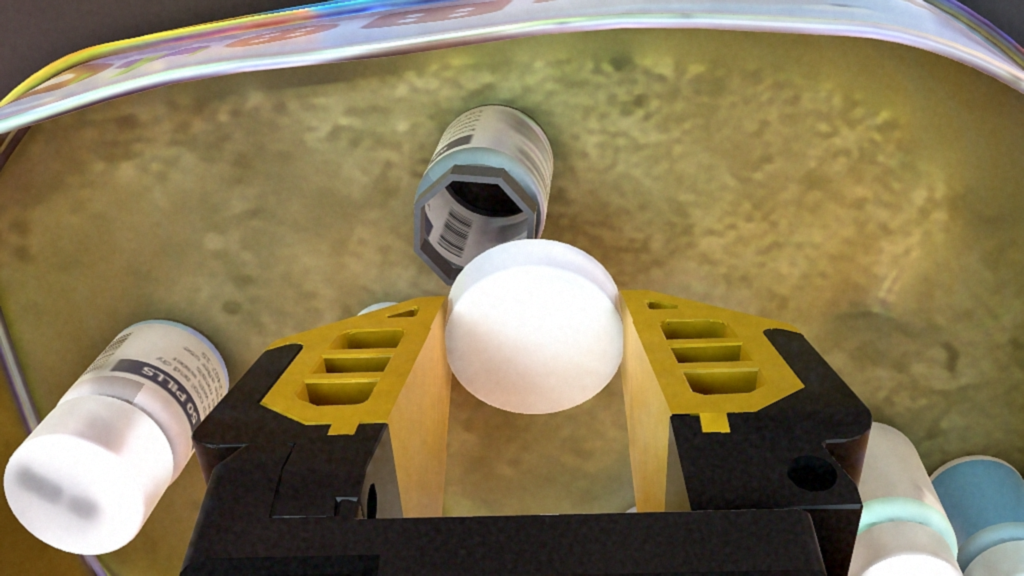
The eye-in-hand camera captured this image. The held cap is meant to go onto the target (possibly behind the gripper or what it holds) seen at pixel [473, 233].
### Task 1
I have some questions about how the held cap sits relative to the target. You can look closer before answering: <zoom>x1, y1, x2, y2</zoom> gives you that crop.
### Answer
<zoom>270, 90, 720, 540</zoom>
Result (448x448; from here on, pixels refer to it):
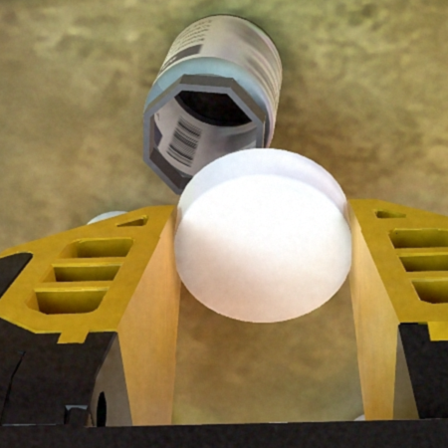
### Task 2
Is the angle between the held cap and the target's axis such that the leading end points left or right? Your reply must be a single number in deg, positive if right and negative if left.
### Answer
-6
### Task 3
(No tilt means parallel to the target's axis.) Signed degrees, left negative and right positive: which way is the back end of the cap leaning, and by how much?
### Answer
+6°
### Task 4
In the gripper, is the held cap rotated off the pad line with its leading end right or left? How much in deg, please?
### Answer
0°
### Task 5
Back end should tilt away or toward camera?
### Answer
toward
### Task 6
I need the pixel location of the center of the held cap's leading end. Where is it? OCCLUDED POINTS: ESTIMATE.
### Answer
[262, 221]
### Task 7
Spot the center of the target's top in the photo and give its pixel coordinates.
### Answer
[202, 142]
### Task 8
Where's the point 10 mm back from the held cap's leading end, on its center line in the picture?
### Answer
[263, 252]
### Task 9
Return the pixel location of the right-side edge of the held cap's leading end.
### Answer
[347, 235]
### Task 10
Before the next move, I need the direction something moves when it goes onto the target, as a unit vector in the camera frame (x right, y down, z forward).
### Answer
[0.08, -0.42, 0.90]
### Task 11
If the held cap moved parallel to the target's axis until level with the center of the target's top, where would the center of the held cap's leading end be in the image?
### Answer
[271, 160]
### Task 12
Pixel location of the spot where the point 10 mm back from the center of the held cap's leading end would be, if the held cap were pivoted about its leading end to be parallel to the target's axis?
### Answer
[259, 245]
